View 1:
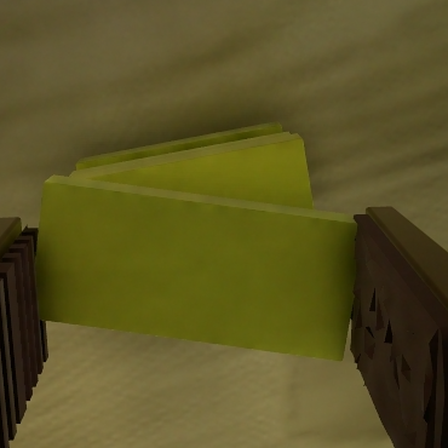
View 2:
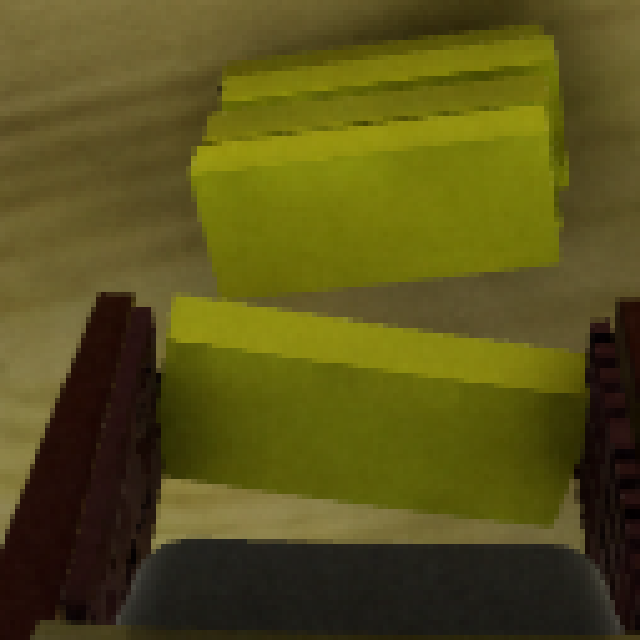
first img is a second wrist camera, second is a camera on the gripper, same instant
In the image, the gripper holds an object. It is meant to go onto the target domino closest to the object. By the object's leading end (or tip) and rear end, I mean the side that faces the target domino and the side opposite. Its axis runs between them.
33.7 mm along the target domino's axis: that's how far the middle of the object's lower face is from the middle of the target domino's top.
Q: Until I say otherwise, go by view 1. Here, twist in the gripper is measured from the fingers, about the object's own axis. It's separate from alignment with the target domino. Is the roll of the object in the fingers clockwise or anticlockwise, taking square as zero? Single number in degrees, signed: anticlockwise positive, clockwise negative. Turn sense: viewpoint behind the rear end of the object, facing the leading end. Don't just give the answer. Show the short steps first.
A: Across its leading end, its midline runs from (45, 239) to (345, 280)
Square in the fingers, that would run from (44, 264) to (347, 256)
So it's rolled about 9° clockwise
Answer: -9

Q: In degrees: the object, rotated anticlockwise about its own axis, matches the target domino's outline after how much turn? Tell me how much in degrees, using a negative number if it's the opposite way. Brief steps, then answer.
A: Across its leading end, its midline runs from (45, 239) to (345, 280)
Matched to the target domino, that would run from (48, 286) to (346, 233)
So it's rolled about 18° clockwise
Answer: +18

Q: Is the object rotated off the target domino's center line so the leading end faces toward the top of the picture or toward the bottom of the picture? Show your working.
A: Leading end at (194, 260)
10 mm back along its center line: (194, 278)
If it were straight, that would be at (195, 281)
The difference has a component of 2.8 px toward the top of the picture
At about 6.96 px/mm, that's 2.8 / 6.96 = 0.4 mm
Its rear end leans asin(0.4 / 10) = 2° that way, so its leading end points toward the bottom of the picture
Answer: down
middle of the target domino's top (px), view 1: (192, 211)
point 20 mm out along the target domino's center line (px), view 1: (193, 239)
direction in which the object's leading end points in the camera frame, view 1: [0.05, -0.18, 0.98]
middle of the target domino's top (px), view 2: (378, 221)
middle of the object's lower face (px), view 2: (371, 394)
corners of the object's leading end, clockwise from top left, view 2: (174, 292), (595, 352), (549, 483), (157, 429)
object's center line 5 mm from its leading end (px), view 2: (370, 425)
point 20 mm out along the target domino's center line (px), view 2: (375, 315)
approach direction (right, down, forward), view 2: [0.08, -0.50, 0.87]
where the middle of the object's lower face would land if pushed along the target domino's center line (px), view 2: (376, 223)
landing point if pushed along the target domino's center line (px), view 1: (193, 209)
